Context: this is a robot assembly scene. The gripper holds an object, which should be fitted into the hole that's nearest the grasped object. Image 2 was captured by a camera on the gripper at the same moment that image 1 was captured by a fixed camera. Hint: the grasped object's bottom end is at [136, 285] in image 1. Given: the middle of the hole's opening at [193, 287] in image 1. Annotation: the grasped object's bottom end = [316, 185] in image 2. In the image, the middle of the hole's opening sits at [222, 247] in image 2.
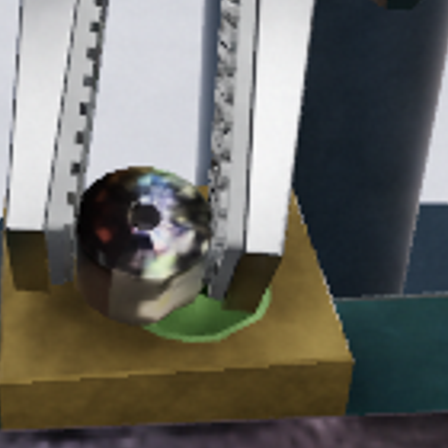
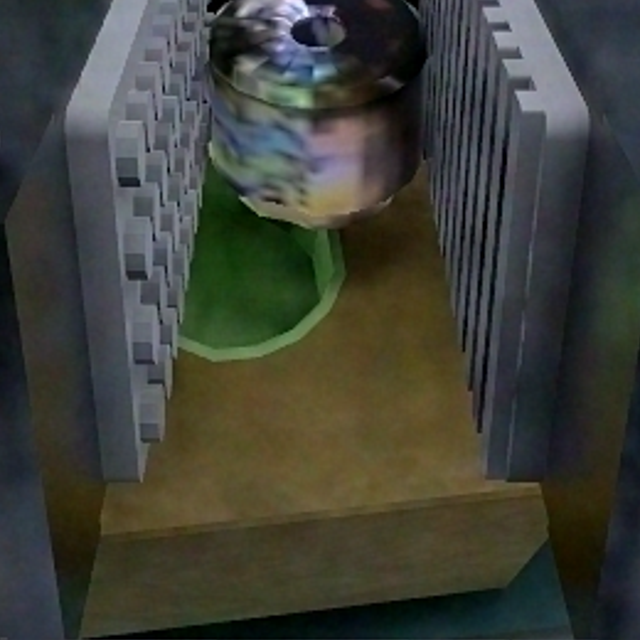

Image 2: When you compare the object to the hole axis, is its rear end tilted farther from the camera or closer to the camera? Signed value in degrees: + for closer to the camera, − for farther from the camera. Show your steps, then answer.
If it were straight, the object would be seen about 34° from end-on
It's seen about 49° from end-on
Its rear end leans 49 - 34 = 15° farther from the camera, so its bottom points closer to the camera
Final answer: -15

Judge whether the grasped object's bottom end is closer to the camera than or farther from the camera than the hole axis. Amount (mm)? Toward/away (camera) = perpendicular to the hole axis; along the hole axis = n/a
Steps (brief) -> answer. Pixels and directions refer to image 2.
Image 2: bottom at [316, 185], hole at [222, 247]
Image 1: bottom at [136, 285], hole at [193, 287]
Let g be the gap along the axis, d the offset away from image 2's camera, and s the offset to the right in image 2
s ≈ 8.0 mm
In image 2 it looks 6.1 mm out along the axis: 0.51 g + 0.86 d - 0.06 s = 6.1
In image 1 it looks -0.1 mm out along the axis: 0.76 g - 0.65 d + 0.04 s = -0.1
Solving: g = 4.0 mm, d = 5.3 mm
Final answer: 5.3 mm farther
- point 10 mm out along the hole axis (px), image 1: [196, 235]
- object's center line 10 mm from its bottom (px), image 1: [141, 245]
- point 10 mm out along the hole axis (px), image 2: [224, 187]
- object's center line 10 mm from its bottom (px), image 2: [317, 96]
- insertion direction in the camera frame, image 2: [-0.07, 0.47, 0.88]
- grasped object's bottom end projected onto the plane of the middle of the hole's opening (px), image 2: [312, 208]
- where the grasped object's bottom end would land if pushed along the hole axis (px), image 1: [136, 306]

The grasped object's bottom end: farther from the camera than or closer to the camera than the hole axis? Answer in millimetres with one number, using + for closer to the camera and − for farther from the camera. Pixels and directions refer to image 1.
4.5

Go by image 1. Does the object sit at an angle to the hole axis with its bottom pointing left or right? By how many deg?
4 degrees left
